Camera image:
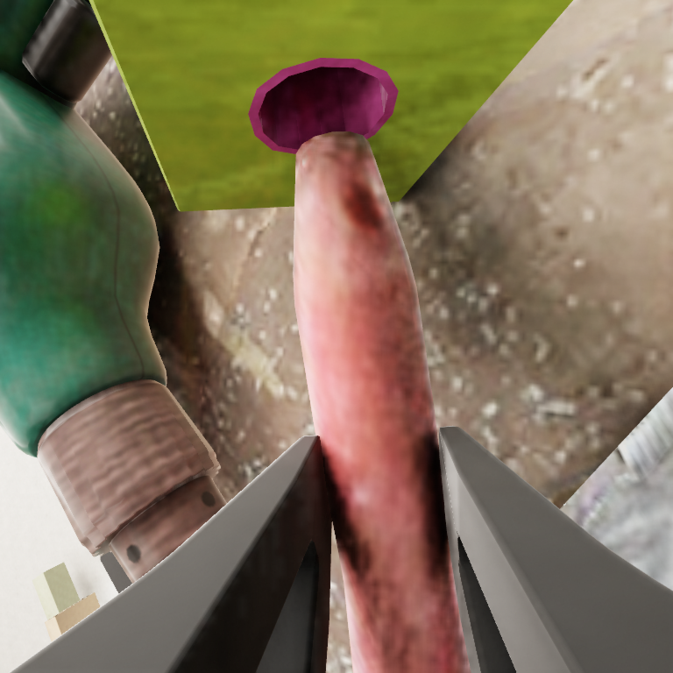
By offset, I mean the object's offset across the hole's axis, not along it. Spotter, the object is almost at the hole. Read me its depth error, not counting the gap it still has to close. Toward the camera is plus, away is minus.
-2 mm

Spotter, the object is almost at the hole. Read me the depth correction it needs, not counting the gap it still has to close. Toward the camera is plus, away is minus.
+2 mm

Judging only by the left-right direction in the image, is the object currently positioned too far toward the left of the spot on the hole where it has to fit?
No

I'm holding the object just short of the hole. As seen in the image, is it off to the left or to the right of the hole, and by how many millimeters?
To the right, 1 mm

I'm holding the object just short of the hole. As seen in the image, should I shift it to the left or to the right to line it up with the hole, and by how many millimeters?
To the left, 1 mm
